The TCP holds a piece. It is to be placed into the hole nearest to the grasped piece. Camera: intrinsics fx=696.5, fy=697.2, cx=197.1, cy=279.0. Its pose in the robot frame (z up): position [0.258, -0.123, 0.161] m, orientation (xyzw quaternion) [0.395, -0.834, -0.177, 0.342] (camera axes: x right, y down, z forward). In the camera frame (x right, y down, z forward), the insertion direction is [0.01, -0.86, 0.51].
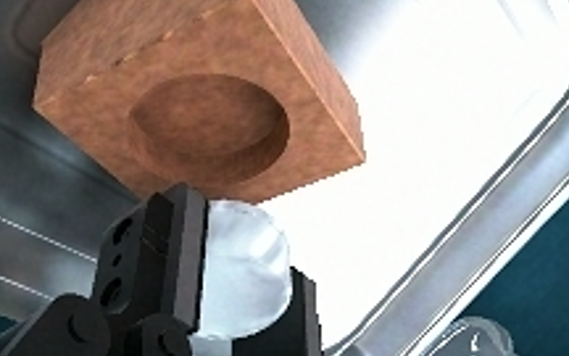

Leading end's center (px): (222, 248)
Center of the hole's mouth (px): (207, 135)
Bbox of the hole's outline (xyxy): [125, 73, 289, 187]
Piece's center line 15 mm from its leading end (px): (223, 296)
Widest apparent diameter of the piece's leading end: 134 px
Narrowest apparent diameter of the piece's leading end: 93 px
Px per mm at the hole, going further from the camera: 3.1
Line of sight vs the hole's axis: 47°
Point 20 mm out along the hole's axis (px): (207, 207)
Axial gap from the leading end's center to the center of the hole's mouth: 15 mm
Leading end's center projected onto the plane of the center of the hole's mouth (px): (221, 199)
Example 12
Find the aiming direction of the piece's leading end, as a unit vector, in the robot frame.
[-0.07, -0.45, -0.89]
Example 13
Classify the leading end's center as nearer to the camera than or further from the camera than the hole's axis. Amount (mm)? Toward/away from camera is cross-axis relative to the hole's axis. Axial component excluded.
Further, 23 mm
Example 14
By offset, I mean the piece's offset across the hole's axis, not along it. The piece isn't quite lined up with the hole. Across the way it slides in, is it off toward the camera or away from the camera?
away
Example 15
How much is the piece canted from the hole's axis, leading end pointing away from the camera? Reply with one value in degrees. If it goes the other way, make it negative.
+10
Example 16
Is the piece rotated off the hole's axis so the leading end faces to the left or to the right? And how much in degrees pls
Left, 1°
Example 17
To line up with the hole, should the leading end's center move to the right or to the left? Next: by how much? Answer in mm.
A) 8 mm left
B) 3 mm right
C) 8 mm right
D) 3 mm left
D
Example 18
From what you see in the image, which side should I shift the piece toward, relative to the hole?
The left
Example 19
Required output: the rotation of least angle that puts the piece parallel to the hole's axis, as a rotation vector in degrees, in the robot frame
[-5, -8, 4]
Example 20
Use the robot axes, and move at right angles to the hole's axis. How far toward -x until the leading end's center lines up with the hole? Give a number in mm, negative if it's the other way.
-22
